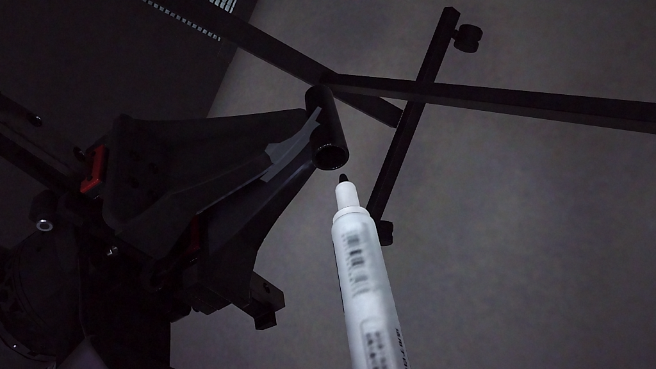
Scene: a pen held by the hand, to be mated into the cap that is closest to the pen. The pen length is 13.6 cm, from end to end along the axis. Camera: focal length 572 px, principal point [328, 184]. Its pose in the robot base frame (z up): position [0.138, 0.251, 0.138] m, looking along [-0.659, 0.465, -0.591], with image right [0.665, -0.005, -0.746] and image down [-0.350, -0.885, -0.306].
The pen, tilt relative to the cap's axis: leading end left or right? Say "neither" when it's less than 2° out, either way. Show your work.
Leading end at [342, 174]
50 mm back along its center line: [364, 283]
If it were straight, that would be at [368, 291]
The difference has a component of 2.2 px left
At about 3.25 px/mm, that's 2.2 / 3.25 = 0.7 mm
Its rear end leans asin(0.7 / 50) = 1° that way, so its leading end points right
Answer: neither

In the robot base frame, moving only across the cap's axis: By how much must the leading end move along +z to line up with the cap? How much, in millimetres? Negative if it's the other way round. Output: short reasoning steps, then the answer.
Move right ≈ -2.9 mm, along [0.74, 0.17, -0.65]
Move to the far side ≈ -2.5 mm, along [-0.62, -0.22, -0.76]
z: -2.9 × -0.65 + -2.5 × -0.76 = 3.8 mm
Answer: +3.8

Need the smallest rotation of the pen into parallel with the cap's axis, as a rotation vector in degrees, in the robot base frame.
[4, 1, -3]

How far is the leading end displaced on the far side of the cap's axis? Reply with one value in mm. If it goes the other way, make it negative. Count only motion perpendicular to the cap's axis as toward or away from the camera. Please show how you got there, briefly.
Leading end at [342, 174], cap at [330, 157]
Gap along the axis ≈ 7.2 mm
Pushed straight in, it lands at [339, 160]
Its miss has a component of 4.7 px to the far side
Scale that way ≈ 1.84 px/mm
Offset = 4.7 / 1.84 = 2.6 mm
Answer: +2.6

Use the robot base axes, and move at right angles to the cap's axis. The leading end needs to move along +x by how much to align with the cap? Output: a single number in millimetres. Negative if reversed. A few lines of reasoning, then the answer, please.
Move right ≈ -2.9 mm, along [0.74, 0.17, -0.65]
Move to the far side ≈ -2.5 mm, along [-0.62, -0.22, -0.76]
x: -2.9 × 0.74 + -2.5 × -0.62 = -0.6 mm
Answer: -0.6

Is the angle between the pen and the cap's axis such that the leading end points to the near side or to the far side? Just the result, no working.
Far side

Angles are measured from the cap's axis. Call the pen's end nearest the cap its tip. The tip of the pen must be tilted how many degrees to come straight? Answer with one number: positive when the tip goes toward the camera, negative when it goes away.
+5°

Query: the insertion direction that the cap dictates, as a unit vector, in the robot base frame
[-0.27, 0.96, -0.06]

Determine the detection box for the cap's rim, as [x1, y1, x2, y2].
[315, 146, 346, 168]

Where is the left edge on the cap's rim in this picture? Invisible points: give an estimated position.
[315, 161]

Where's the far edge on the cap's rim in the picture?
[333, 168]

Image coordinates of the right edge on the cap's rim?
[346, 154]

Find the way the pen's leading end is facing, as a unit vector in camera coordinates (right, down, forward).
[-0.12, -0.68, 0.73]

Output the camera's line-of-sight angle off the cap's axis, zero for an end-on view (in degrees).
46°
